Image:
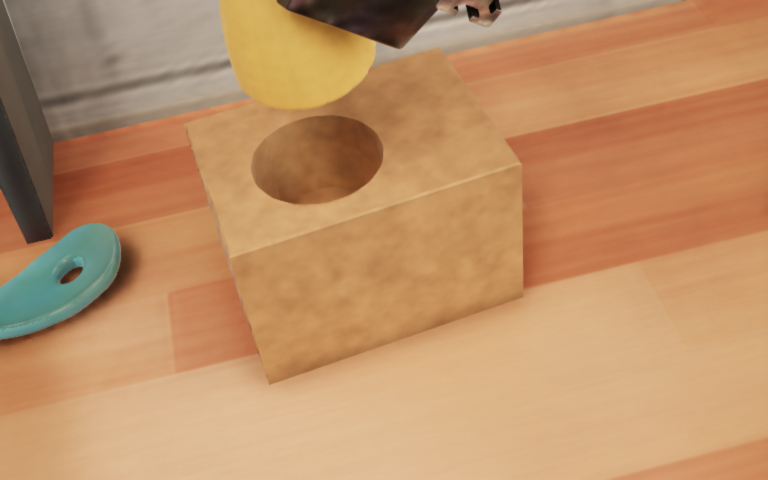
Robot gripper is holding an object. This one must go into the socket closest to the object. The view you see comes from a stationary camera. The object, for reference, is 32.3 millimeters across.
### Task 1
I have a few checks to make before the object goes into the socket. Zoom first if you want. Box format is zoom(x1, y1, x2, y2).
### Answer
zoom(60, 0, 430, 370)
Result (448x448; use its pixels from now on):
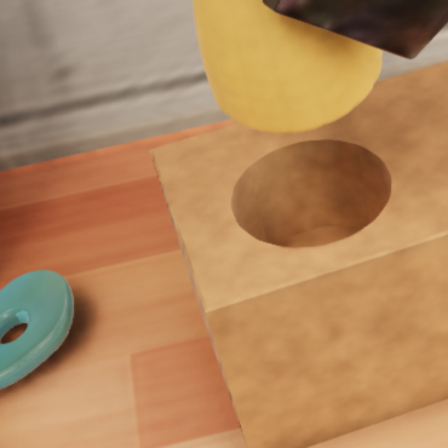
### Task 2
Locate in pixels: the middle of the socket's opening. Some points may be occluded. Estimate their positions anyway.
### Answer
(311, 191)
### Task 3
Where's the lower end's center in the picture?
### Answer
(296, 67)
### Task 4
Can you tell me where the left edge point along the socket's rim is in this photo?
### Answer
(231, 206)
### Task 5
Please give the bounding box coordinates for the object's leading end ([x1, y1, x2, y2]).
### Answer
[211, 3, 382, 135]
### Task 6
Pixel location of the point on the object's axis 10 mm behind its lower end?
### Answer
(284, 28)
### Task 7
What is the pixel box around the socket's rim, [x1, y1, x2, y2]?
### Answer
[231, 139, 391, 247]
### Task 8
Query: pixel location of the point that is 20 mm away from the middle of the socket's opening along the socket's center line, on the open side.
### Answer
(295, 113)
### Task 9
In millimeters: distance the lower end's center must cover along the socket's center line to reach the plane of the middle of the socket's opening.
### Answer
32.3 mm
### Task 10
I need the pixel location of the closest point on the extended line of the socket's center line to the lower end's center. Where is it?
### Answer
(284, 61)
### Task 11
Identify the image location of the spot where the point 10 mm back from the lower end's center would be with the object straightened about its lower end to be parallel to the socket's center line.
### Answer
(287, 21)
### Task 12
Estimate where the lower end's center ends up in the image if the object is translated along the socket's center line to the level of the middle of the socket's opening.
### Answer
(322, 197)
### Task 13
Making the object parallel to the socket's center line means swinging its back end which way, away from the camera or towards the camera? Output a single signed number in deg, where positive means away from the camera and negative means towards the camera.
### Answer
11
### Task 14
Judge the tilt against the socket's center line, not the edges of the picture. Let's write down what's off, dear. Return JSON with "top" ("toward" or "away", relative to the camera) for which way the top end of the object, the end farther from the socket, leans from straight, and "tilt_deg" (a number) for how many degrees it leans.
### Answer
{"top": "toward", "tilt_deg": 11}
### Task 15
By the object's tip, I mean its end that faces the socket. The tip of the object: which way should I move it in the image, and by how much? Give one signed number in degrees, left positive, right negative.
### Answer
4°
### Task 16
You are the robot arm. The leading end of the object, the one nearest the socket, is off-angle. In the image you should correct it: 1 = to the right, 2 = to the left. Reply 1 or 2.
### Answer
2
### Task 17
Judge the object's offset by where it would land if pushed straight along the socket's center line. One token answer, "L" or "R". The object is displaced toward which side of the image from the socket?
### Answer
R
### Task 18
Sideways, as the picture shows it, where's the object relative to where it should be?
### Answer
Too far right
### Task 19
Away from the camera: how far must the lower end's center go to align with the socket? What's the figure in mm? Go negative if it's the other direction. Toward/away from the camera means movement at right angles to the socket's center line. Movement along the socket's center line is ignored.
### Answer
2.6
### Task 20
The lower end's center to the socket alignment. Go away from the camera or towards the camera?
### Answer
Away
